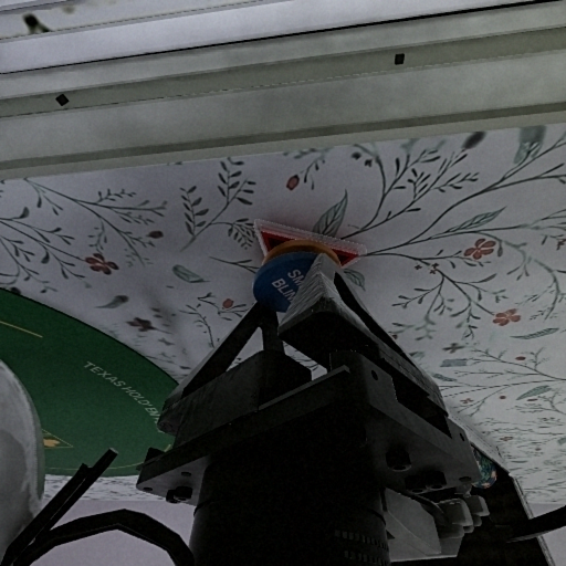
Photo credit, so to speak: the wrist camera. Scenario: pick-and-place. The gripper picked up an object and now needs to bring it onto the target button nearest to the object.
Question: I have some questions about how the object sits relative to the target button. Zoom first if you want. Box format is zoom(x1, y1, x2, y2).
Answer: zoom(200, 190, 370, 360)
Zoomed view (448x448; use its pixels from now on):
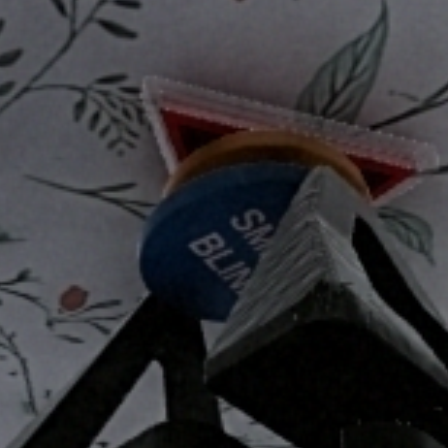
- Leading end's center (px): (249, 239)
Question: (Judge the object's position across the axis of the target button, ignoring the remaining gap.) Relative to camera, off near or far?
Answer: Near
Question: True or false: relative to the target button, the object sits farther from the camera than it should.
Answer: False
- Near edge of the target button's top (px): (265, 143)
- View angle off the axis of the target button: 42.3 degrees
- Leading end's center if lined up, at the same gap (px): (266, 252)
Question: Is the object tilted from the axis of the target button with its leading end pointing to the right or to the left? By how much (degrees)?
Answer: Left, 7.9 degrees
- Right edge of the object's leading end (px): (359, 226)
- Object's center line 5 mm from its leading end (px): (252, 257)
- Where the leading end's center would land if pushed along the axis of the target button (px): (249, 218)
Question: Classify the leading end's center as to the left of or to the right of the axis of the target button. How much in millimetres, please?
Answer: Left, 4 mm
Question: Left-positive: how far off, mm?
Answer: 4 mm
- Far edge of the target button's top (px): (265, 303)
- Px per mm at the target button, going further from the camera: 3.2
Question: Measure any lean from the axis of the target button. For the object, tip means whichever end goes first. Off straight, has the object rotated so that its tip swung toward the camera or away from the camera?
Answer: Toward the camera
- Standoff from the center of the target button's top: 7 mm
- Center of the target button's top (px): (265, 230)
